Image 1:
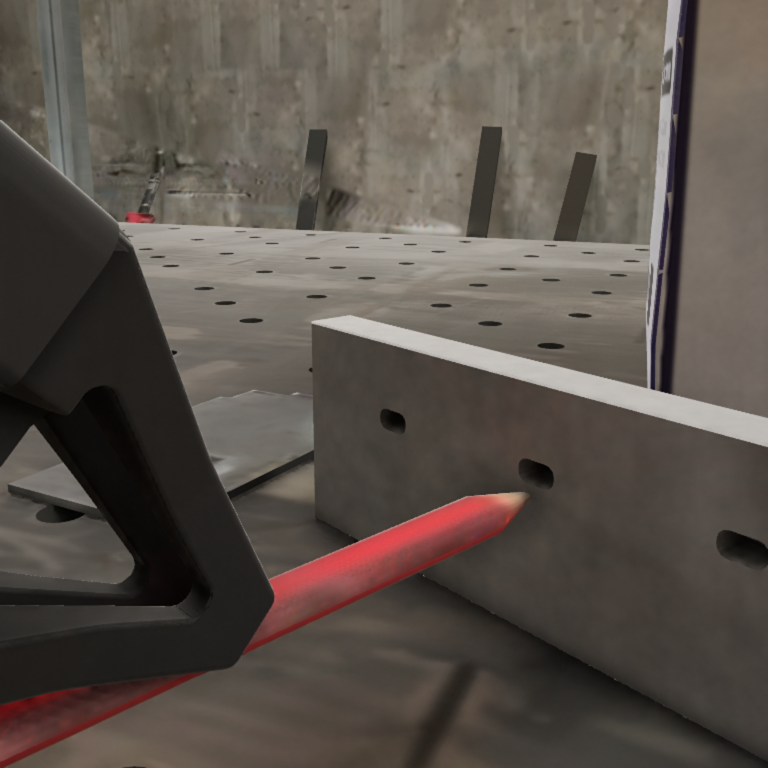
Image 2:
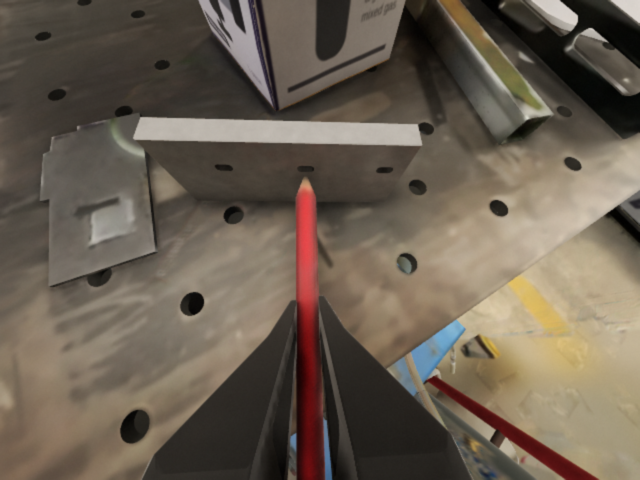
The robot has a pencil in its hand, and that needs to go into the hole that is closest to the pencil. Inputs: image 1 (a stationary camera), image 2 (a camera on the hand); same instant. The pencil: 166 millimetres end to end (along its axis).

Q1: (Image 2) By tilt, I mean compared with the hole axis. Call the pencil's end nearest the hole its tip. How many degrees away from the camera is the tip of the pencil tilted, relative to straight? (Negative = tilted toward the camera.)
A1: -2.2°
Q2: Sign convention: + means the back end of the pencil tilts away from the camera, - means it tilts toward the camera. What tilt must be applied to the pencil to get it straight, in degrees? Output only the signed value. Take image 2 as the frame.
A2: -2.2
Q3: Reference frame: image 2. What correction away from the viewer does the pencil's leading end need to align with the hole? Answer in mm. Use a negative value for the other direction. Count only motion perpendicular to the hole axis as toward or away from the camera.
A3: -5
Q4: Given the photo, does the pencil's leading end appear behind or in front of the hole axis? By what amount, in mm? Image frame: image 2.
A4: Behind, 5 mm
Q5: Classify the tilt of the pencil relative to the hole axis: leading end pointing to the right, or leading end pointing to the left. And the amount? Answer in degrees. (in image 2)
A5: Left, 1.4°
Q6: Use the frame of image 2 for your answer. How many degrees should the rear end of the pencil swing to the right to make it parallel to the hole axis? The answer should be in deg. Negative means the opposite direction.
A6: -1.4
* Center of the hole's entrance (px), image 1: (535,474)
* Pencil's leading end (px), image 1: (525,495)
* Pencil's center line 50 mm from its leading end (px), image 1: (361,568)
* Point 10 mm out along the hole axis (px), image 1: (506,484)
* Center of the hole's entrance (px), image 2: (305,169)
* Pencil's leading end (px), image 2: (305,177)
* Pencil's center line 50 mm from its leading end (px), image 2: (306,251)
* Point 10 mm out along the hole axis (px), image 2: (305,182)
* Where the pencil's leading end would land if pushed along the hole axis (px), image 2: (305,173)
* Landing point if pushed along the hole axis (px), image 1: (534,492)
